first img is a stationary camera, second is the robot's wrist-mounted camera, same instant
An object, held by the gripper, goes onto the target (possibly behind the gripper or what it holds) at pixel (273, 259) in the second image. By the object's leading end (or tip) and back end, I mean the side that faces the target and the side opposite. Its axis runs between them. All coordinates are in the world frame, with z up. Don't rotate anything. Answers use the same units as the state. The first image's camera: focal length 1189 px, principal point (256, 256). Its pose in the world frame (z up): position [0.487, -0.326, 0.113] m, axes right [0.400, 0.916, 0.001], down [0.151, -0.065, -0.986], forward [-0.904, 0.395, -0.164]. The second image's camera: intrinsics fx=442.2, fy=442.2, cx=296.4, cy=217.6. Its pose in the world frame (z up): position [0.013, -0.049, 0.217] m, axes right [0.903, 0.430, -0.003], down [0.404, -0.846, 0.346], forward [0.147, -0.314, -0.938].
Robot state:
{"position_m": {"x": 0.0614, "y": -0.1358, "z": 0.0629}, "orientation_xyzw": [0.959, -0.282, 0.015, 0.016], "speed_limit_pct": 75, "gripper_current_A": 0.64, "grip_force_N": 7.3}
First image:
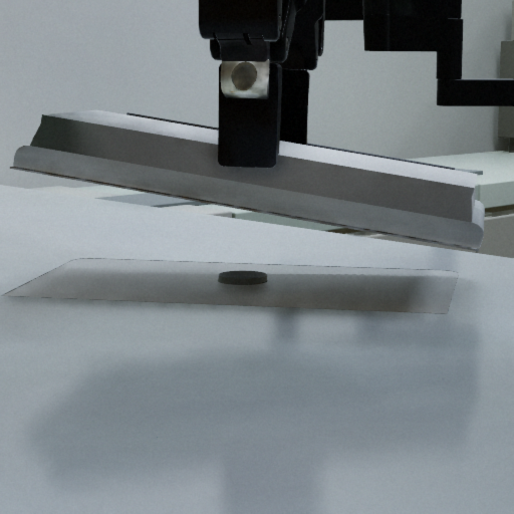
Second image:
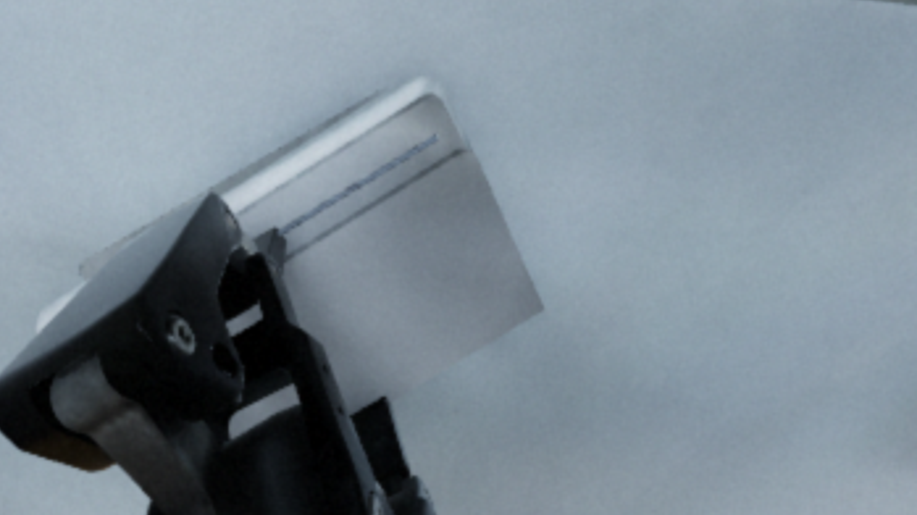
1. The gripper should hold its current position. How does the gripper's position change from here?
{"x": 0.0000, "y": 0.0000, "z": 0.0000}
